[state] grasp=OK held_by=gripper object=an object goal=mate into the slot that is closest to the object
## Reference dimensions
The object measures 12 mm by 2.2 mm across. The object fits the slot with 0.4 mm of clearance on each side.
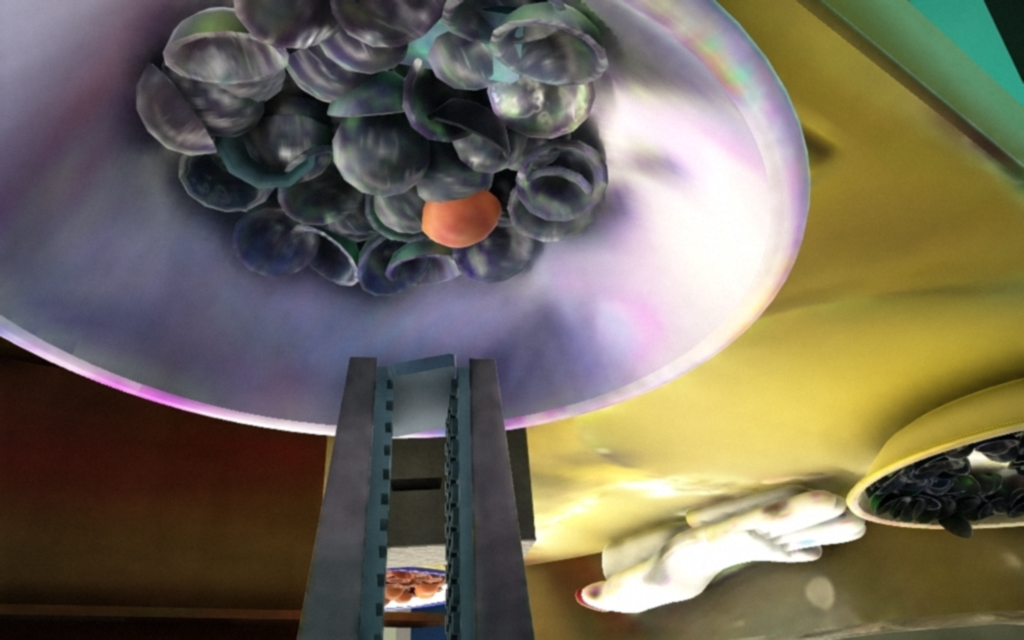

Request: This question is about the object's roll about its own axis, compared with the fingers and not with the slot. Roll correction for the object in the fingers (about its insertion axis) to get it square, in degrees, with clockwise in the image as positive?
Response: 13.4°
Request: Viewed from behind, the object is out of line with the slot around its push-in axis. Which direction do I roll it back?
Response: Clockwise
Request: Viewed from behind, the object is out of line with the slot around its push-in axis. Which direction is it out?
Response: Counterclockwise
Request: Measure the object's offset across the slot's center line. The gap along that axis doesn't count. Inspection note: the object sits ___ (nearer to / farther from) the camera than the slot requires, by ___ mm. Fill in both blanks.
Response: Farther from, 3.2 mm
